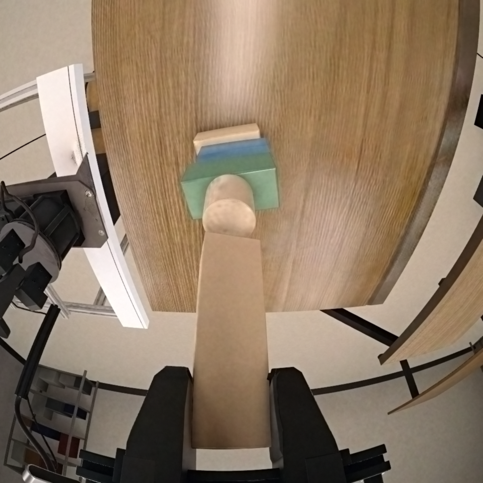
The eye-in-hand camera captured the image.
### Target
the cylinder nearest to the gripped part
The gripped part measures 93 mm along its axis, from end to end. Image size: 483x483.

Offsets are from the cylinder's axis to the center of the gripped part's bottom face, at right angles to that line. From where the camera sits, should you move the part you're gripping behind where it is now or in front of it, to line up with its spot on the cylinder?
In front
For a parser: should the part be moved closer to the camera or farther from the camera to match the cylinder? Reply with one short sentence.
It should be moved closer to the camera.
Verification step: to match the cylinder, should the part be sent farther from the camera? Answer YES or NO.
NO
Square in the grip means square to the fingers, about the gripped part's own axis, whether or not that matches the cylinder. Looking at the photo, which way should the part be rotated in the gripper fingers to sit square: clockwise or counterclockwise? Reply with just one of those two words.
counterclockwise
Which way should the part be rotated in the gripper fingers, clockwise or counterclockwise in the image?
Counterclockwise
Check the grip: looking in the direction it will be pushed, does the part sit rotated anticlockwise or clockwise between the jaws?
It sits rotated clockwise between the jaws.
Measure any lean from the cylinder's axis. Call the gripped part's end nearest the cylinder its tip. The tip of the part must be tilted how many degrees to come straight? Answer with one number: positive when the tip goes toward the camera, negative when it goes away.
-6.0°
